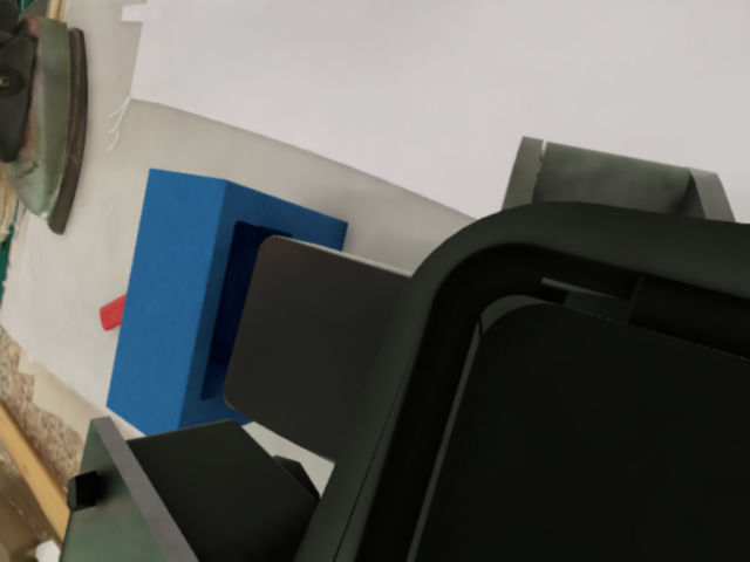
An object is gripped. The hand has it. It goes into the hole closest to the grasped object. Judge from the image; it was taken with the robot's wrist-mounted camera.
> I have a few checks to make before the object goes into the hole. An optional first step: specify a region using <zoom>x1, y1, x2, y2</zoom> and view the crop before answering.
<zoom>120, 130, 430, 440</zoom>
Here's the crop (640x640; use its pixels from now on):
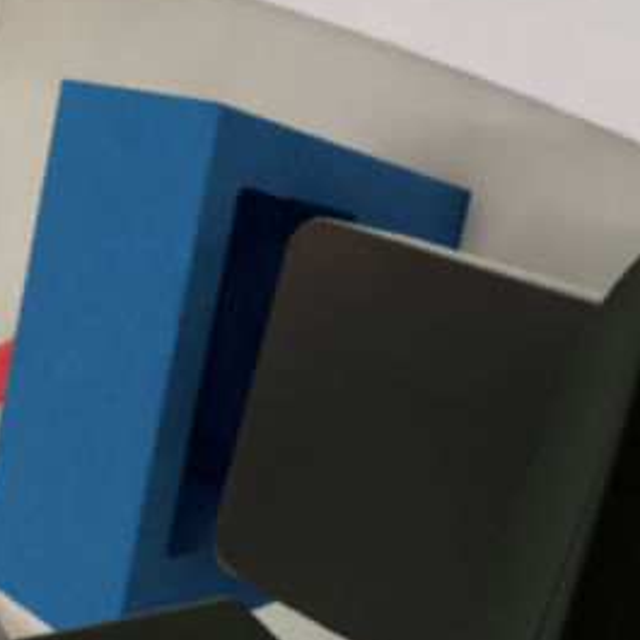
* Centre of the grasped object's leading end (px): [297, 383]
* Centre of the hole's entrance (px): [269, 373]
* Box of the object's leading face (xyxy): [204, 223, 377, 550]
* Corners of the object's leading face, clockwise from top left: [288, 223], [377, 239], [303, 513], [204, 550]
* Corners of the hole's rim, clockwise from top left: [239, 185], [359, 214], [293, 525], [164, 561]
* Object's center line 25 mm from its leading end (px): [394, 423]
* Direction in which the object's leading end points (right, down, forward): [-0.89, -0.29, 0.34]
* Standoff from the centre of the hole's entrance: 9 mm
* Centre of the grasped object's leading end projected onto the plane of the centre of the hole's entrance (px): [269, 373]
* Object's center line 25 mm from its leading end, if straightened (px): [387, 417]

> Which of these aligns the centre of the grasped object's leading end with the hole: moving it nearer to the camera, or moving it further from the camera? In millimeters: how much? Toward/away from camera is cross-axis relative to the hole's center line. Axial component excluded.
0 mm

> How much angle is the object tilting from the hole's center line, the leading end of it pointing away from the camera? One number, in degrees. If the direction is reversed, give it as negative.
-8

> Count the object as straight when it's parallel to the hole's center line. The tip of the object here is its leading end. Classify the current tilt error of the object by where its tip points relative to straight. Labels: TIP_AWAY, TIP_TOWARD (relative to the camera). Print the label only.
TIP_TOWARD
